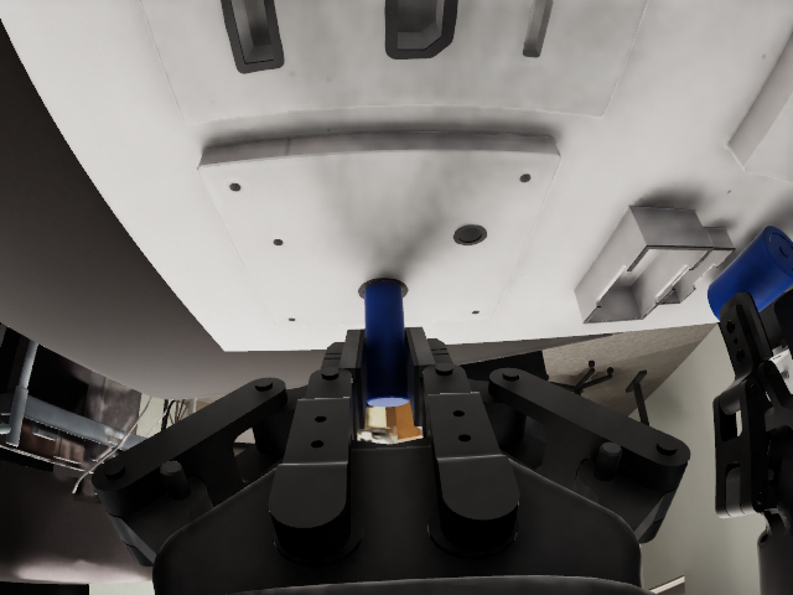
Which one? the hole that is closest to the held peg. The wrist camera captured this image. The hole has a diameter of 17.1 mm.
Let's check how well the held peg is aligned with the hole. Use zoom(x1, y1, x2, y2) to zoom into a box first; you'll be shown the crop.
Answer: zoom(280, 240, 470, 430)
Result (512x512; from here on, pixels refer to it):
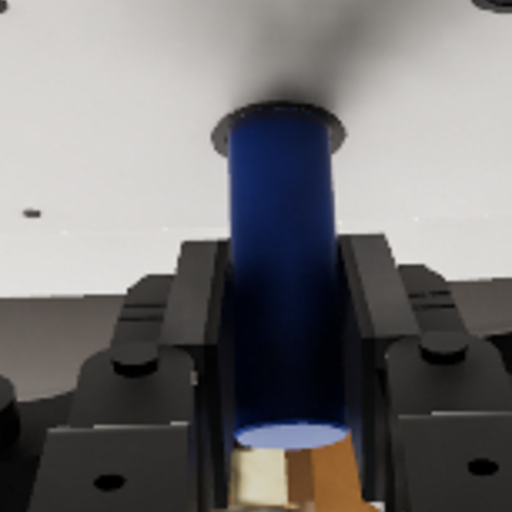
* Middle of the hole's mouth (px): (279, 138)
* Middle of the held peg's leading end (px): (278, 131)
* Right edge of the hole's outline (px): (333, 135)
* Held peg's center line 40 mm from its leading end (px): (289, 376)
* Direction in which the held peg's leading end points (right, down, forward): [-0.05, -0.88, 0.47]
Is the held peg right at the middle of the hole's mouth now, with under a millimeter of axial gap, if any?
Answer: Yes
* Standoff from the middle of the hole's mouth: 0 mm
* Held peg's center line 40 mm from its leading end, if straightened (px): (289, 374)
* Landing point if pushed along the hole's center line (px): (278, 129)
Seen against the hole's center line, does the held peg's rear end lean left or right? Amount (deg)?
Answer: 0 deg
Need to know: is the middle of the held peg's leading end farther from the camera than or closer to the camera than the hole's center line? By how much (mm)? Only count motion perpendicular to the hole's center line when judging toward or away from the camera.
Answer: Closer, 3 mm
